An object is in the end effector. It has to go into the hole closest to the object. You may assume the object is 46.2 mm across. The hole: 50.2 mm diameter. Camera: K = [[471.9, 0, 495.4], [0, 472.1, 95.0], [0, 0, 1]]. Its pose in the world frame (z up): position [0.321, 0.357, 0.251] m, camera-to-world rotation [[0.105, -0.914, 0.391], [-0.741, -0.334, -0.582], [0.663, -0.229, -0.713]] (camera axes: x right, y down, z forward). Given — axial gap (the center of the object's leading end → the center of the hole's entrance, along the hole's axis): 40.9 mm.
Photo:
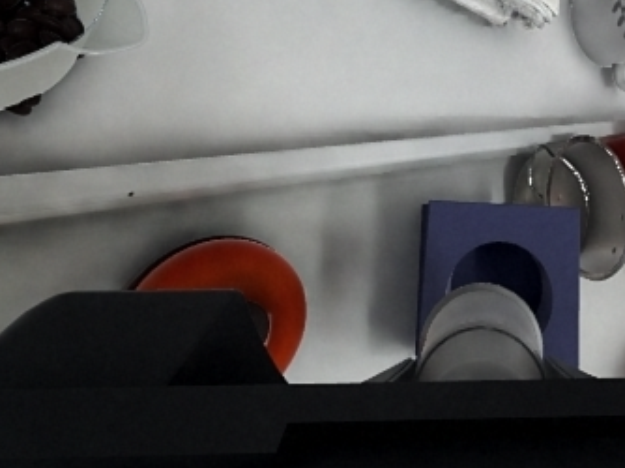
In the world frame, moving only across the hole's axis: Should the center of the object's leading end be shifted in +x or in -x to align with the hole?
+x
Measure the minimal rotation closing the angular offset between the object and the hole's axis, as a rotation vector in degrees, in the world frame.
[0, 1, -1]
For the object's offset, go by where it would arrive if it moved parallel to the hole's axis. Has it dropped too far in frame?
Yes
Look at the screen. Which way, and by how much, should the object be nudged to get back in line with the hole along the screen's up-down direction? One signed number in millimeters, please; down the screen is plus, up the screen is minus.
-11.1 mm
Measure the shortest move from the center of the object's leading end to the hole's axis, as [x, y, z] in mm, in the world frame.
[11.9, -4.6, 5.9]
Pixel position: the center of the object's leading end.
(481, 347)
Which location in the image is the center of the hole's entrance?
(499, 297)
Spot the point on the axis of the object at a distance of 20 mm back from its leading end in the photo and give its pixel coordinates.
(481, 364)
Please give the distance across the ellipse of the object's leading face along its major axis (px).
134
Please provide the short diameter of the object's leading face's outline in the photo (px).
122
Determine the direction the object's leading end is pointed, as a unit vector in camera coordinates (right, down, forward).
[-0.03, 0.24, 0.97]
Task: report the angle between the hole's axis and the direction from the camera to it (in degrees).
9
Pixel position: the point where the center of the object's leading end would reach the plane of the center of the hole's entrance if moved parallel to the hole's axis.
(480, 323)
